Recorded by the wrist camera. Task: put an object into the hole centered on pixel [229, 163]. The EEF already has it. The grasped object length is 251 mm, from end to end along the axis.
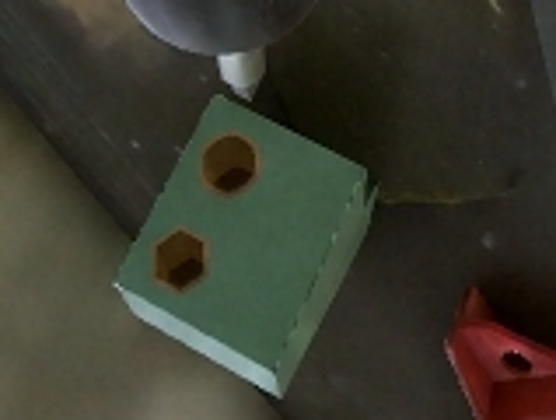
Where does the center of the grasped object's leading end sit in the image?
(248, 96)
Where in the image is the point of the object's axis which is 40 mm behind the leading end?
(234, 25)
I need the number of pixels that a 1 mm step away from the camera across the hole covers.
3.9
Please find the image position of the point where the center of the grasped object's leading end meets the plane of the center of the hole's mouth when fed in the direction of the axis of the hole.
(262, 174)
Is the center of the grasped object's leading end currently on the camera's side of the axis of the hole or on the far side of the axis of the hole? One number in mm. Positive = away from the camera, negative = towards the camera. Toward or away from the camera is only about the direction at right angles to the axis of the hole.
-5
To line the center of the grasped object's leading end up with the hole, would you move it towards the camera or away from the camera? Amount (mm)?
Away, 5 mm
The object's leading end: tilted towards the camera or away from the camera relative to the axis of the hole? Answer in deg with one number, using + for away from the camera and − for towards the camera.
0
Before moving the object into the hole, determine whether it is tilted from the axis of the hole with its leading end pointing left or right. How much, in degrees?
0°
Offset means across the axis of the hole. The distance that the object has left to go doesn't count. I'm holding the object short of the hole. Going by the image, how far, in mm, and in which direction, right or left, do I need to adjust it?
8 mm, left
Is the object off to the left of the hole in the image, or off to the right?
It's off to the right.
